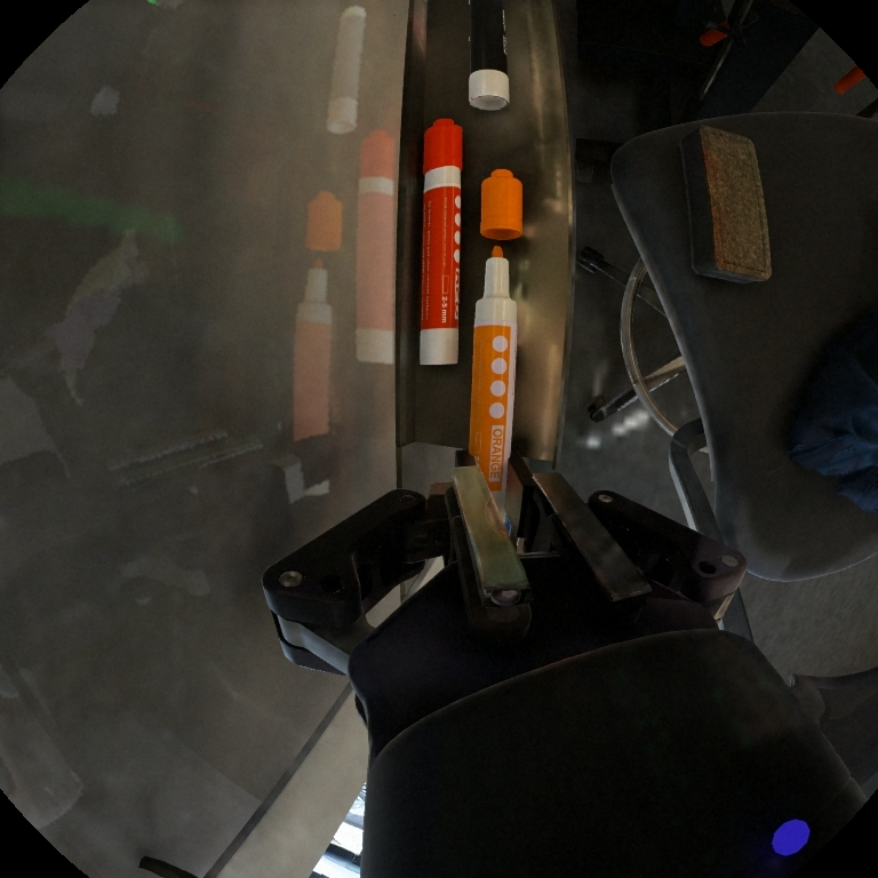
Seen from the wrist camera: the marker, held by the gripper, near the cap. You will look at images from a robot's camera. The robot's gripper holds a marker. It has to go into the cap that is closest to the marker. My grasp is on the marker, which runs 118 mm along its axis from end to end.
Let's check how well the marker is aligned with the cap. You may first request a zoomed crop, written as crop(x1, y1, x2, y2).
crop(440, 200, 580, 340)
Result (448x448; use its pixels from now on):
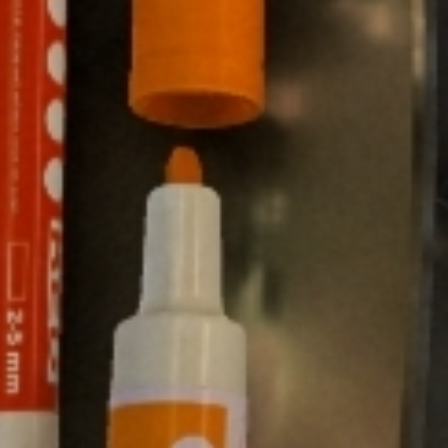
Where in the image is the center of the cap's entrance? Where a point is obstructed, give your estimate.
(196, 109)
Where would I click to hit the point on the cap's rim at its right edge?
(249, 111)
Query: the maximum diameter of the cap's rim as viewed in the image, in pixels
103
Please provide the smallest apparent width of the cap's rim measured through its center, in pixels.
31
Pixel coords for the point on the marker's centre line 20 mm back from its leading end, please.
(184, 292)
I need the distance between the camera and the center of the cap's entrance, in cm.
17.5 cm
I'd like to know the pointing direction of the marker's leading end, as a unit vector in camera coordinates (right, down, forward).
[0.03, -0.99, -0.12]
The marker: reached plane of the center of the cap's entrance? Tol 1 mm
no
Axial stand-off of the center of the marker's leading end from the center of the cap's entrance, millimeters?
7.3 mm
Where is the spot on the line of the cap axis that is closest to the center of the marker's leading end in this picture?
(196, 158)
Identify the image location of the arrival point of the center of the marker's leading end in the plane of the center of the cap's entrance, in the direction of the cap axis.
(184, 99)
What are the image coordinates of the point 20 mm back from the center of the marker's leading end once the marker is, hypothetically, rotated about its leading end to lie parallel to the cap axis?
(181, 296)
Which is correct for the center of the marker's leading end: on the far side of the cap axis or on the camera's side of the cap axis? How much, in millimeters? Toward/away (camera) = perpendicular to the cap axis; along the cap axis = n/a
4.3 mm to the camera's side
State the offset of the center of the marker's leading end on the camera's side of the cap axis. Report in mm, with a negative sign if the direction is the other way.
4.3
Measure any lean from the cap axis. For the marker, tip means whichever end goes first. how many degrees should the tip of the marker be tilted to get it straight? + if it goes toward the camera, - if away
+6°
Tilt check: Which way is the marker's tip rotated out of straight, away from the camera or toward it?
The tip is rotated 6° away from the camera.
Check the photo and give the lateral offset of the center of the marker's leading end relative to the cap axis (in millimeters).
4.6
